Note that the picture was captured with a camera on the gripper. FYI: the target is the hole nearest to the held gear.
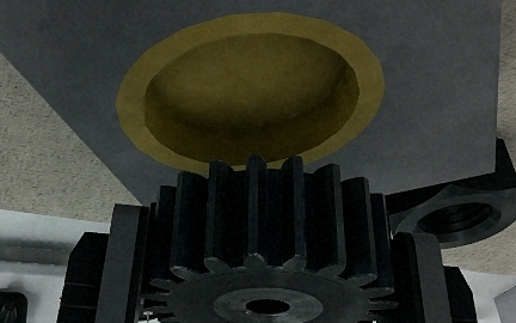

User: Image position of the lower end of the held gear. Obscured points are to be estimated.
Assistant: (267, 216)
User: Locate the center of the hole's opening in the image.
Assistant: (250, 108)
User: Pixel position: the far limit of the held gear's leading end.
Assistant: (273, 264)
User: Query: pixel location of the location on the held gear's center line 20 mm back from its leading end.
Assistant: (267, 307)
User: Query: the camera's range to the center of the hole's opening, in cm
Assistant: 15.6 cm
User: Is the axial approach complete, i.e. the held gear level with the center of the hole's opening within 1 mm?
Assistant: no
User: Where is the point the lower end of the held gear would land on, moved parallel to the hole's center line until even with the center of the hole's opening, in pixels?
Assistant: (255, 113)
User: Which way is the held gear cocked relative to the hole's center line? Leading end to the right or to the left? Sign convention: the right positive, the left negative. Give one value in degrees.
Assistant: 6
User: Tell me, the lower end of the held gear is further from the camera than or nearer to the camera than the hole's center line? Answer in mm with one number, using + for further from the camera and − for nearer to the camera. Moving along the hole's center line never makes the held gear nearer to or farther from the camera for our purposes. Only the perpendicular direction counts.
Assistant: 2.2
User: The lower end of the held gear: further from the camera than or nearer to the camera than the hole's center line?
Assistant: further
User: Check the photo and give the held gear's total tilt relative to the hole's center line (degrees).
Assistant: 6°
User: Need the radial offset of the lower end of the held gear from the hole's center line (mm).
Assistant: 2.4 mm
